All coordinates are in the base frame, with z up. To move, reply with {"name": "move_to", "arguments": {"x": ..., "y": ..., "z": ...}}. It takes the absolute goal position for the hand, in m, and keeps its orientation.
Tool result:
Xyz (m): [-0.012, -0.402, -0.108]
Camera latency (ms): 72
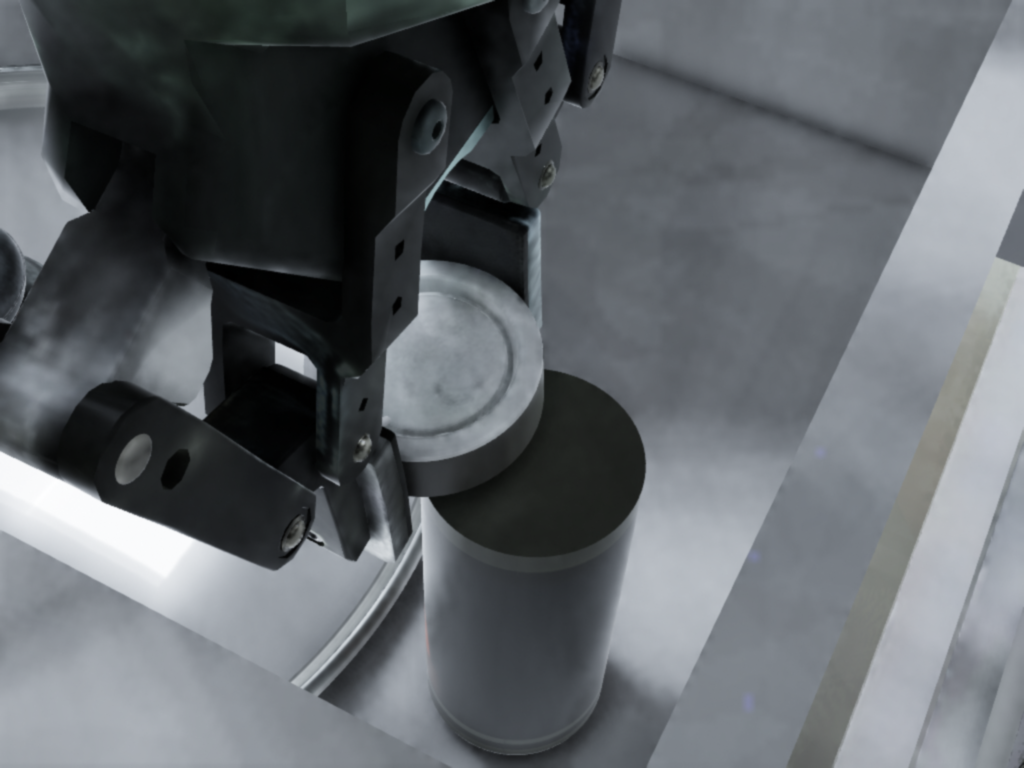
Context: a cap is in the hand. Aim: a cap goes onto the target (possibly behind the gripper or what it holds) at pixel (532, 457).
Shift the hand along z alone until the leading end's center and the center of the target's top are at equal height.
{"name": "move_to", "arguments": {"x": -0.012, "y": -0.402, "z": -0.116}}

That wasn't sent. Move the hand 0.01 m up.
{"name": "move_to", "arguments": {"x": -0.012, "y": -0.402, "z": -0.098}}
